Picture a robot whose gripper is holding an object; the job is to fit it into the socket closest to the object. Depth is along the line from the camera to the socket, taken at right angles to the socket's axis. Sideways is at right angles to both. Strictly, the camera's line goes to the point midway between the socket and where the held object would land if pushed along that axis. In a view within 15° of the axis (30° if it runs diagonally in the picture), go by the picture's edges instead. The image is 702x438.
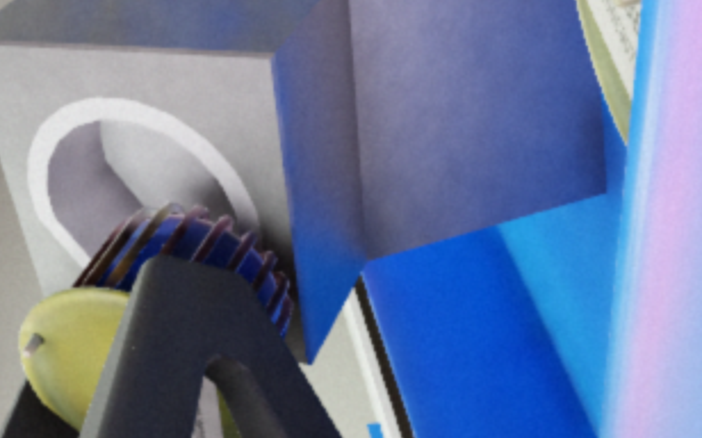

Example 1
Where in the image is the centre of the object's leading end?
(205, 272)
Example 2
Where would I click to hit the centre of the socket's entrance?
(140, 217)
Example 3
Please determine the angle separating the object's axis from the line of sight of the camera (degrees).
47°
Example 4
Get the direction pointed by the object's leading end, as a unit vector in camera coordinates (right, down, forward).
[0.40, -0.63, 0.66]
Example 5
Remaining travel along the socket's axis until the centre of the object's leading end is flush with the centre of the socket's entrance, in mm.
2.1 mm
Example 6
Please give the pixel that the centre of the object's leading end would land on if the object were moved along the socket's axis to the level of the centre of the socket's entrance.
(211, 264)
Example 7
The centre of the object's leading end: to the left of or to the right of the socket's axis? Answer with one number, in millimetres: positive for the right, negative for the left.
13.4
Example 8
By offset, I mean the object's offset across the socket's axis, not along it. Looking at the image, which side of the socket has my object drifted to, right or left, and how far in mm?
Right, 13.4 mm
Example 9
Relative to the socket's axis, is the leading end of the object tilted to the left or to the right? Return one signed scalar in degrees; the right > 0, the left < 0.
-3
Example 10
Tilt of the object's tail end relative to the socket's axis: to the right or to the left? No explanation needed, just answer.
right
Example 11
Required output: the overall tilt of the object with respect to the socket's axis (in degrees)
3°
